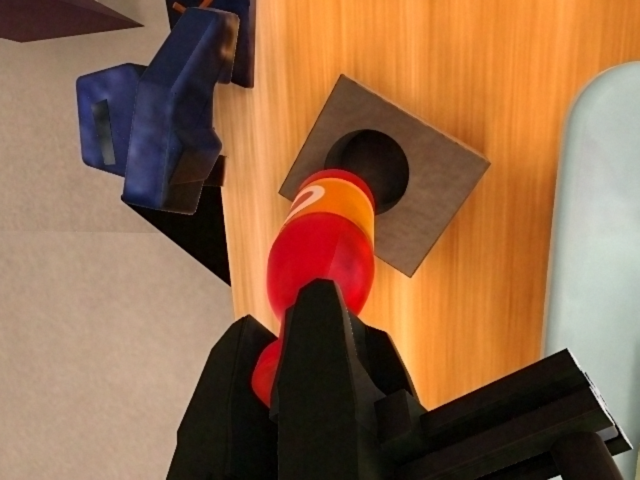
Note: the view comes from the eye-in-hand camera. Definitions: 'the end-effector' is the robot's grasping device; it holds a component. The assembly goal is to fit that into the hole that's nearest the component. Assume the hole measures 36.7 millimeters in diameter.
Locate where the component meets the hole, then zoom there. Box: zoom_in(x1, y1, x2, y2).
zoom_in(220, 90, 450, 320)
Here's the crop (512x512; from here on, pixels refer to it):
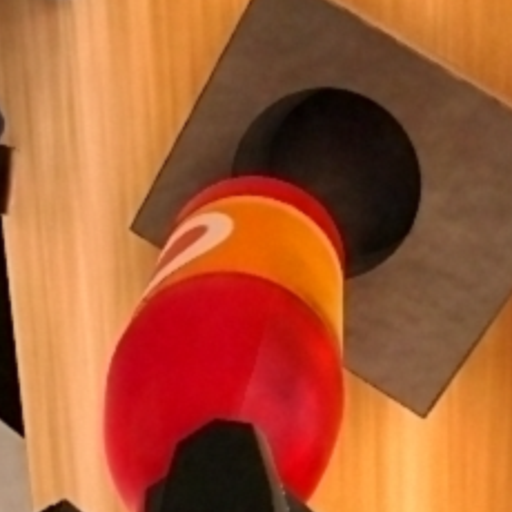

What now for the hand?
Tilt the component's tail end 10° left and 11° toward the top of the picture, pivoting on its leading end. Move the component 10 mm right and 13 mm toward the top of the picture. Then slide it straight in.

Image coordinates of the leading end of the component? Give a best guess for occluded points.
[255, 259]

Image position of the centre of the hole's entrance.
[323, 186]

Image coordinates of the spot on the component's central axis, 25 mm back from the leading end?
[243, 314]

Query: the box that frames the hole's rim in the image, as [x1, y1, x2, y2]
[230, 87, 421, 281]

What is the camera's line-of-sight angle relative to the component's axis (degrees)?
21

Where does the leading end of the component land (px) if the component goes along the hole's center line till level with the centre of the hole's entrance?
[269, 250]

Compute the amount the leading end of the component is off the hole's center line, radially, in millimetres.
16
